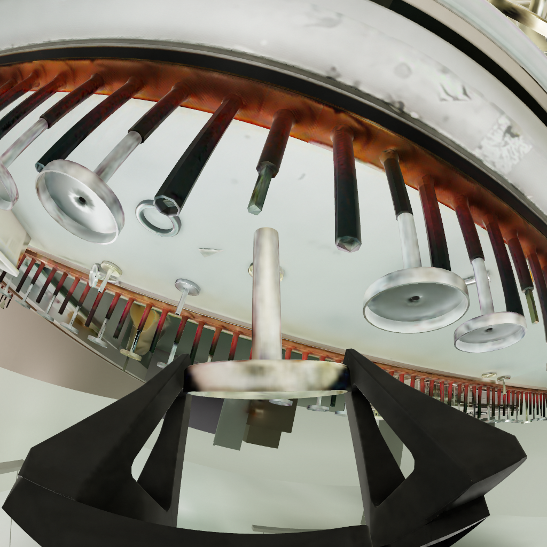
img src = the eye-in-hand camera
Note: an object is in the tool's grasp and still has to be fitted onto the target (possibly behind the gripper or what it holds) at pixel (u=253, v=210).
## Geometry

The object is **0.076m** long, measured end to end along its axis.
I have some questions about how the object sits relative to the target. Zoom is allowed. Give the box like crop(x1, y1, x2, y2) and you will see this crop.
crop(220, 160, 360, 300)
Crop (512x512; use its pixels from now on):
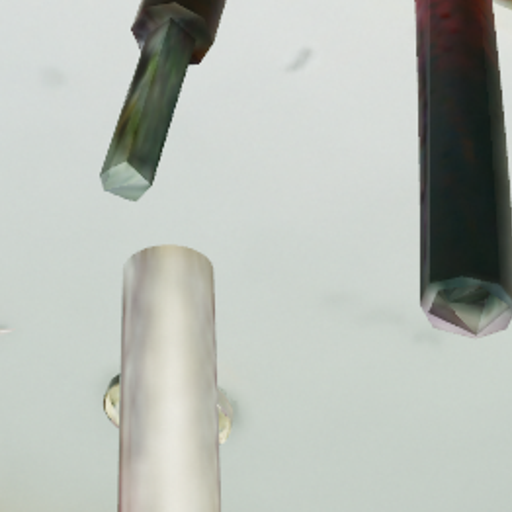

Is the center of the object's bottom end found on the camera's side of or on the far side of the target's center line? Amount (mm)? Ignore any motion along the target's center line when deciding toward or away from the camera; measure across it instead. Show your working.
Leading end at (168,272), target at (123,185)
Gap along the axis ≈ 27.3 mm
Pushed straight on, it lands at (207,138)
Its miss has a component of 70.2 px towards the camera
Scale that way ≈ 4.38 px/mm
Offset = 70.2 / 4.38 = 16.0 mm
=> Camera's side, 16.0 mm

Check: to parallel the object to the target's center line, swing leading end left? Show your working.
Leading end at (168,272)
30 mm back along its center line: (169,474)
If it were straight, that would be at (113,462)
The difference has a component of 57.0 px right
At about 8.29 px/mm, that's 57.0 / 8.29 = 6.9 mm
Its rear end leans asin(6.9 / 30) = 13° that way, so its leading end points left
=> No

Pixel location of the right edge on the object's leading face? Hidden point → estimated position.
(212,277)

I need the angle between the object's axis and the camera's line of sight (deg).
54°

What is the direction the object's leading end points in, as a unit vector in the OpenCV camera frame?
[-0.02, -0.88, 0.47]

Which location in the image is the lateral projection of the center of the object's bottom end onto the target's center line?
(78,314)
